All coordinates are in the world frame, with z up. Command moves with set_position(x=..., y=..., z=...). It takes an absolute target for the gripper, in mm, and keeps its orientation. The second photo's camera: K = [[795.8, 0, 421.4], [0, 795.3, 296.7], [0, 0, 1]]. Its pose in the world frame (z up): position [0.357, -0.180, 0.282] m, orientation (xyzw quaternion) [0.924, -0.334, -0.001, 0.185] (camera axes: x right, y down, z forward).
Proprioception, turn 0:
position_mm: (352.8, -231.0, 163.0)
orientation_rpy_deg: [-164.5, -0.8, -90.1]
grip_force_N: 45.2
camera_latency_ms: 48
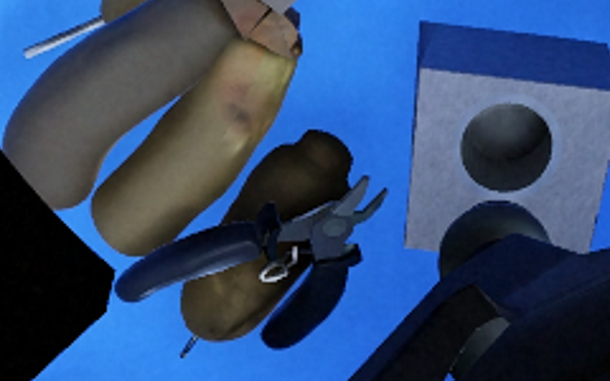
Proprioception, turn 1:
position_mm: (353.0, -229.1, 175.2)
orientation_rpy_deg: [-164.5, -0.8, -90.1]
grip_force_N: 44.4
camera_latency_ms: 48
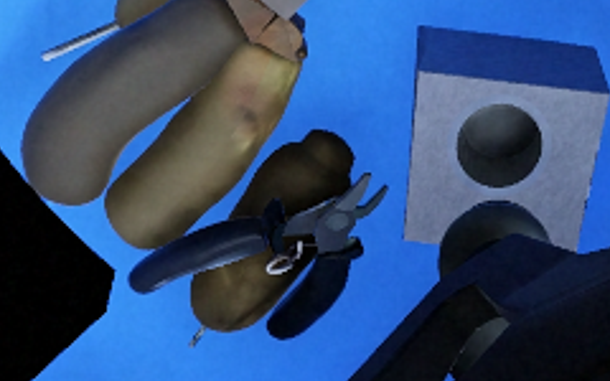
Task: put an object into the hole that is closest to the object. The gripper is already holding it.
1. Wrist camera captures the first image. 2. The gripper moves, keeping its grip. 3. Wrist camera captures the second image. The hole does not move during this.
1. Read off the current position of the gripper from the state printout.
(353.0, -229.1, 175.2)
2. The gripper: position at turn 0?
(352.8, -231.0, 163.0)
